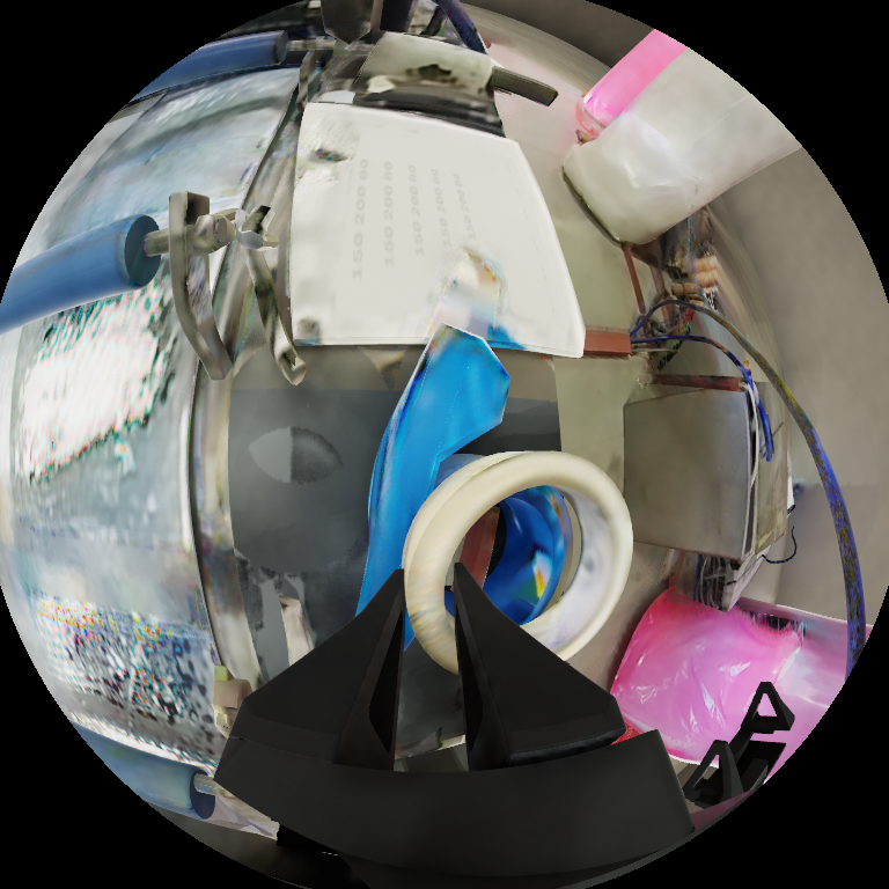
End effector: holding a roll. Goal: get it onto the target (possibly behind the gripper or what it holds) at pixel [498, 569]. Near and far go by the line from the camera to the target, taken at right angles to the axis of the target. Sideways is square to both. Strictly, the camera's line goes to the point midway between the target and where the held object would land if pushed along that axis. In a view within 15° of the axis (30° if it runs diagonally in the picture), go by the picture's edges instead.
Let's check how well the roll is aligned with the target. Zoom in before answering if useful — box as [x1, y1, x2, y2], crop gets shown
[260, 370, 630, 740]
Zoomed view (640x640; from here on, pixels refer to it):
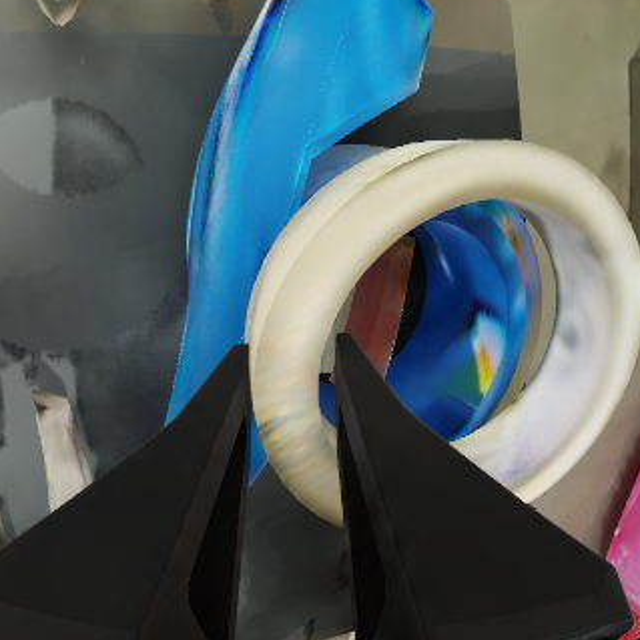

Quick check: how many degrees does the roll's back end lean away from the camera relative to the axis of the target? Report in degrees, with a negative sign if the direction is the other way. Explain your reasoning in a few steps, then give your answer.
Leading end at (441, 329)
20 mm back along its center line: (482, 356)
If it were straight, that would be at (485, 351)
The difference has a component of 0.4 px toward the camera
At about 3.35 px/mm, that's 0.4 / 3.35 = 0.1 mm
Its back end leans asin(0.1 / 20) = 0° that way
Answer: 0

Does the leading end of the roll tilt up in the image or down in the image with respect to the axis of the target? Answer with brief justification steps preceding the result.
Leading end at (441, 329)
20 mm back along its center line: (482, 356)
If it were straight, that would be at (485, 351)
The difference has a component of 6.1 px down in the image
At about 4.47 px/mm, that's 6.1 / 4.47 = 1.4 mm
Its back end leans asin(1.4 / 20) = 4° that way, so its leading end points up in the image
Answer: Up

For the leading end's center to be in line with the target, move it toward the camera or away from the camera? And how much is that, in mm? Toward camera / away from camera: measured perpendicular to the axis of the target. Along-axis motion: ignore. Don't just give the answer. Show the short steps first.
Leading end at (441, 329), target at (412, 345)
Gap along the axis ≈ 16.4 mm
Pushed straight on, it lands at (411, 314)
Its miss has a component of 16.6 px toward the camera
Scale that way ≈ 2.97 px/mm
Offset = 16.6 / 2.97 = 5.6 mm
Answer: Away, 5.6 mm
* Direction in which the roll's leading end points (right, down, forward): [-0.26, 0.01, 0.96]
